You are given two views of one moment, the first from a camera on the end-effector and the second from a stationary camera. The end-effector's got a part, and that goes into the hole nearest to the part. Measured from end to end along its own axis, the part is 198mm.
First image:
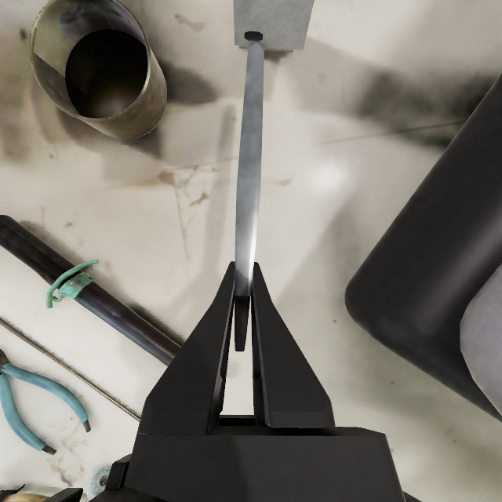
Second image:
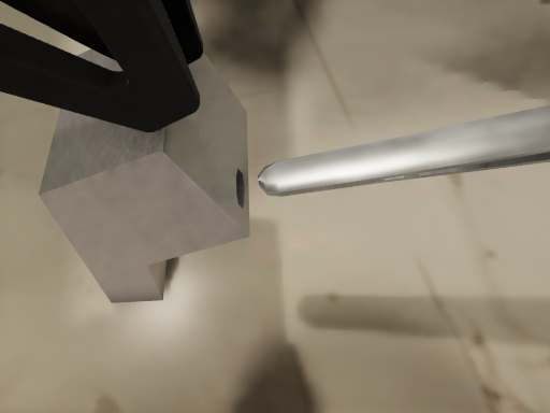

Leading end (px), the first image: (256, 45)
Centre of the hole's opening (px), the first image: (253, 36)
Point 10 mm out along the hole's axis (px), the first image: (252, 45)
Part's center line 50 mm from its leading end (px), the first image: (252, 113)
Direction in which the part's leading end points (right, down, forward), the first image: [0.05, -0.99, 0.09]
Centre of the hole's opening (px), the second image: (240, 188)
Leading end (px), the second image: (259, 181)
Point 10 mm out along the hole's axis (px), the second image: (272, 178)
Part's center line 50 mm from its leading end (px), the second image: (436, 152)
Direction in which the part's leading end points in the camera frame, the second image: [-0.98, 0.16, 0.15]
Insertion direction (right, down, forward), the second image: [-0.91, 0.27, 0.32]
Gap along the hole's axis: 4.9 mm
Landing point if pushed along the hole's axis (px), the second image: (244, 186)
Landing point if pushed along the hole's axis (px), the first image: (256, 41)
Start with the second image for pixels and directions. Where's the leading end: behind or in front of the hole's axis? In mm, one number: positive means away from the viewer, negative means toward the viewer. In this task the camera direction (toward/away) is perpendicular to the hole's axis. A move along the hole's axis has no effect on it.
3.4
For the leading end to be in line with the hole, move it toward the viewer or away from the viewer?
Toward
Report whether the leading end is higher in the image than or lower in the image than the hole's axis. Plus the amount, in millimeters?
Higher, 0.2 mm
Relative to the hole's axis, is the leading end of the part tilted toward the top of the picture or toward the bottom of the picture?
Up
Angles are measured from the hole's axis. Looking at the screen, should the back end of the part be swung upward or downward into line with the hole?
upward
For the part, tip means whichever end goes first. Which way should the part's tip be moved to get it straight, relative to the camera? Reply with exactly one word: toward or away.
away
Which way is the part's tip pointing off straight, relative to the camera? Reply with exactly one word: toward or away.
toward
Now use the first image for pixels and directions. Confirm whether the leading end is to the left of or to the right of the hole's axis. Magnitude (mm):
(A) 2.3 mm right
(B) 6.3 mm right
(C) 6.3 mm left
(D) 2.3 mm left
A
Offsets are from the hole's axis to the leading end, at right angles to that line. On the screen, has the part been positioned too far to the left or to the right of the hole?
It has been positioned too far to the right.
